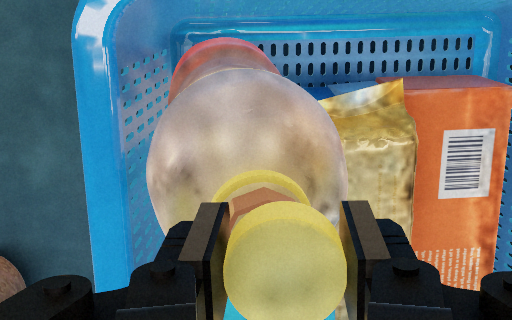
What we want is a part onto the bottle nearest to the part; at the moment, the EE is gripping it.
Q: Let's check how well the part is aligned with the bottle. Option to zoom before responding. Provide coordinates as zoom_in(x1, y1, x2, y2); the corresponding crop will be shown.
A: zoom_in(200, 70, 450, 320)
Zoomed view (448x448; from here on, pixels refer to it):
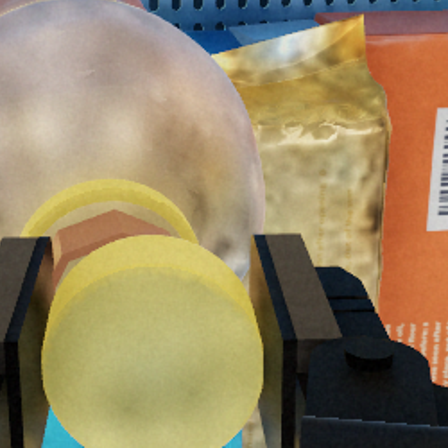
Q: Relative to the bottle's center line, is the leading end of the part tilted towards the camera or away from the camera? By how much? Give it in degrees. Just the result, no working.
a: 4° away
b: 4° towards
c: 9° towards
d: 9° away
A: a
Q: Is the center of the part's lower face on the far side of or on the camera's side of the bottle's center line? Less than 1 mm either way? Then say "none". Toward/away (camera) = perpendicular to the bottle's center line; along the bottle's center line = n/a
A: Far side
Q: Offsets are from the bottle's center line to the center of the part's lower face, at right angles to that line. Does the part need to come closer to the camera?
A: Yes.
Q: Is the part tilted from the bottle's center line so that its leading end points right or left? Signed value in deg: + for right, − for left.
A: 7
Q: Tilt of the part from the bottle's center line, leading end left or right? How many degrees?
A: Right, 7°
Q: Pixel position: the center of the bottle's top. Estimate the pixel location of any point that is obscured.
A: (117, 309)
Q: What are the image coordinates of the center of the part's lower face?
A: (151, 329)
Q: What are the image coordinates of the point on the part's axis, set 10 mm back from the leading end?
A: (152, 360)
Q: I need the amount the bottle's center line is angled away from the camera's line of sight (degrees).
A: 26°
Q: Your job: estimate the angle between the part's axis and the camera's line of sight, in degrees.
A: 24°
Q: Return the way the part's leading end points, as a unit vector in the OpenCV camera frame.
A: [0.03, -0.27, 0.96]
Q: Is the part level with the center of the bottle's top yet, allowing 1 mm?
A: No
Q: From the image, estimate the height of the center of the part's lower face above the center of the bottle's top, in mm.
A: 6 mm
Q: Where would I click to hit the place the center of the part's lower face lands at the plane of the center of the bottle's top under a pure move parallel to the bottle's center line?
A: (145, 312)
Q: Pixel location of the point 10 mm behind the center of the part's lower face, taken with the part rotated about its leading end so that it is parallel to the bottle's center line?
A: (162, 362)
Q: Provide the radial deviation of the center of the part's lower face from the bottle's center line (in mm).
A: 4 mm
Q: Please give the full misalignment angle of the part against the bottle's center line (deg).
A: 8°
